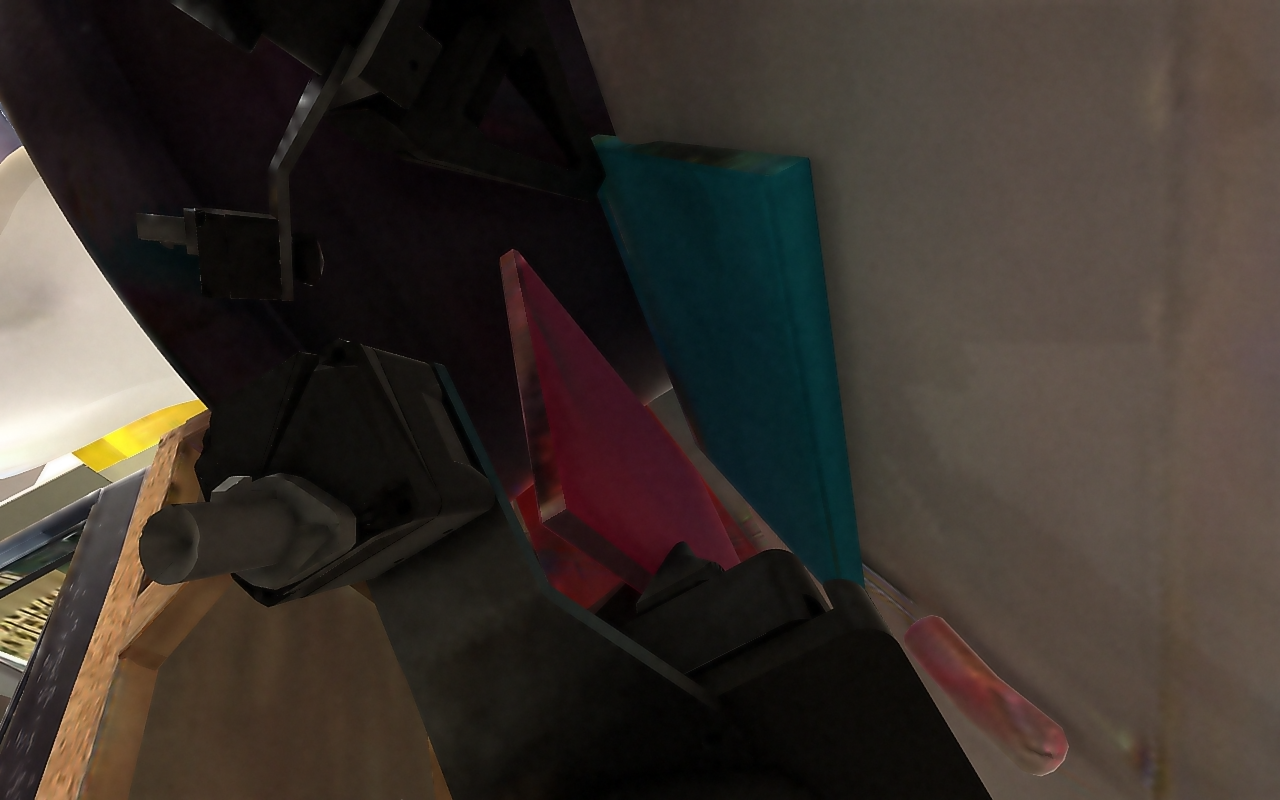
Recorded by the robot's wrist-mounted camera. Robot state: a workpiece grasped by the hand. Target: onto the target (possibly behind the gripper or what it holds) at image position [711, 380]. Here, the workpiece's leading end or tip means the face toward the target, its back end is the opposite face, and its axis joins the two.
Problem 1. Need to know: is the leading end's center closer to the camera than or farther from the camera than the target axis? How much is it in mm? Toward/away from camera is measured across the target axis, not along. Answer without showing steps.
Farther, 6 mm

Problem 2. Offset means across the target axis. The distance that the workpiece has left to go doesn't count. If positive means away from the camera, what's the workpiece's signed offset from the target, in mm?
+6 mm

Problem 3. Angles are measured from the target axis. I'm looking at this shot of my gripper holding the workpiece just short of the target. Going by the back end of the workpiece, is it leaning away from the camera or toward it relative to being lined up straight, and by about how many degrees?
Away from the camera, 14°
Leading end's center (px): [668, 481]
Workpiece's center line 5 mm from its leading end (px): [658, 486]
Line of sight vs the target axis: 76°
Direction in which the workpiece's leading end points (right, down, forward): [0.85, -0.52, -0.13]
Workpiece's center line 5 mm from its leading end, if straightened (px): [658, 486]
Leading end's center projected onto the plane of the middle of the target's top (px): [742, 437]
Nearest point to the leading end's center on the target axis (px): [636, 423]
